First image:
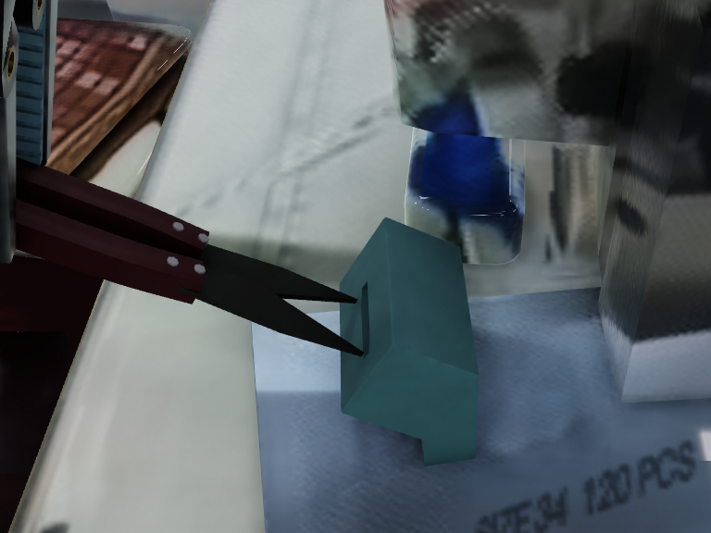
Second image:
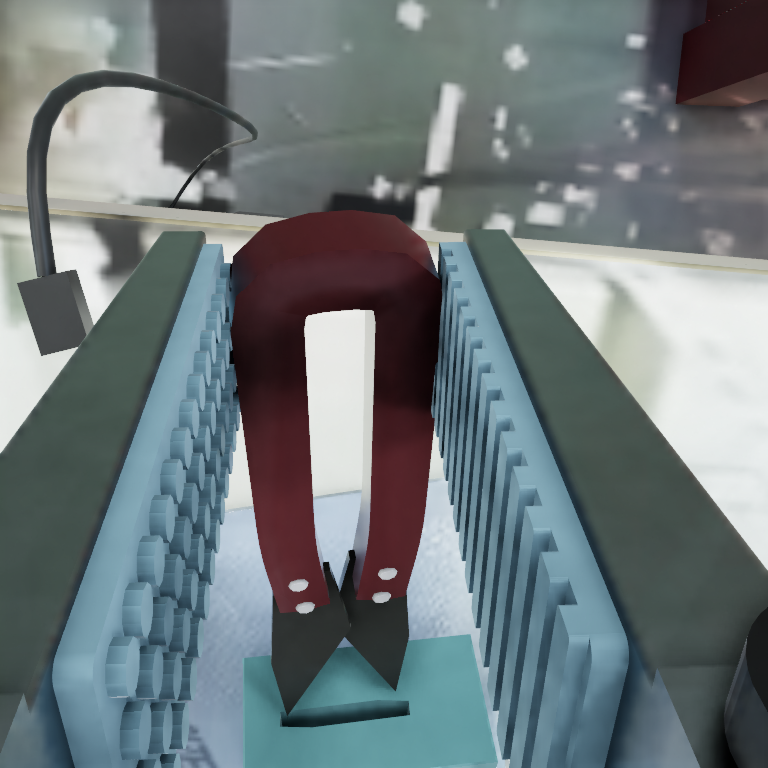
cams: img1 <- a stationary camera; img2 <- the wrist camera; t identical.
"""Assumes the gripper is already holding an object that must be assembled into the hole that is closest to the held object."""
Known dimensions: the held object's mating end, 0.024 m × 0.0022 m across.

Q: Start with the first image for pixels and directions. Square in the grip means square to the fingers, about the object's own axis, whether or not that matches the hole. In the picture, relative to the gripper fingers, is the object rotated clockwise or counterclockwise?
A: It's rotated counterclockwise.

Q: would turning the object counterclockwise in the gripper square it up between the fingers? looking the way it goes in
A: no

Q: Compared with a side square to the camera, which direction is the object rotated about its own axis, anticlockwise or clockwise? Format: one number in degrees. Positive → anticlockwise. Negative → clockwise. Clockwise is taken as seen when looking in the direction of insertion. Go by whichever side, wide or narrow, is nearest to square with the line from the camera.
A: -33

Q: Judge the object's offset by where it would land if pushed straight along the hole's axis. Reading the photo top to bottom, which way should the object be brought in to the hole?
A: Toward the top

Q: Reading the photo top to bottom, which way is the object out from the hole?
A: Toward the bottom

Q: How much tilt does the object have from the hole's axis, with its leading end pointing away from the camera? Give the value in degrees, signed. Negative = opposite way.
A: -1

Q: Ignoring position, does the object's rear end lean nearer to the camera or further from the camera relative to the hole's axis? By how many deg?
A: Further, 1°

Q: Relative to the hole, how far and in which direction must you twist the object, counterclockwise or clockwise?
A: Twist it 7° clockwise.

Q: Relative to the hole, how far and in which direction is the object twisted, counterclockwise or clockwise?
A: It's twisted 7° counterclockwise.

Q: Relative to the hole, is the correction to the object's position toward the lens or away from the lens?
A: Toward the lens

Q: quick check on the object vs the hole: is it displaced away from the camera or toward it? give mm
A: away from the camera, 1.4 mm
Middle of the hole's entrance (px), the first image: (365, 319)
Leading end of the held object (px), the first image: (359, 327)
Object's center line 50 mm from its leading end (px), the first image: (175, 260)
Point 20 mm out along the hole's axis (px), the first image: (294, 293)
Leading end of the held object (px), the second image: (341, 699)
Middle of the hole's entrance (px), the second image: (345, 713)
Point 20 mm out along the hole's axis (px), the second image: (344, 666)
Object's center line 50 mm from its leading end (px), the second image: (339, 559)
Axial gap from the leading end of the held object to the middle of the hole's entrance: 0.2 mm
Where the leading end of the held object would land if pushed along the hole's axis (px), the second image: (341, 700)
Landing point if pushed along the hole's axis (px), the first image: (360, 327)

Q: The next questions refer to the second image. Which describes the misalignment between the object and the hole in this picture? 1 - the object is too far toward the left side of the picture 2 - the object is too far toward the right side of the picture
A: 1

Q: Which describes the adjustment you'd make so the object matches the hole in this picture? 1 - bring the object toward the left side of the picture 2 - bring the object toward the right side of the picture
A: 2

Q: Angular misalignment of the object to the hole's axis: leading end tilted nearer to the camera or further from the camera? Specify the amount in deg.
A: 0°
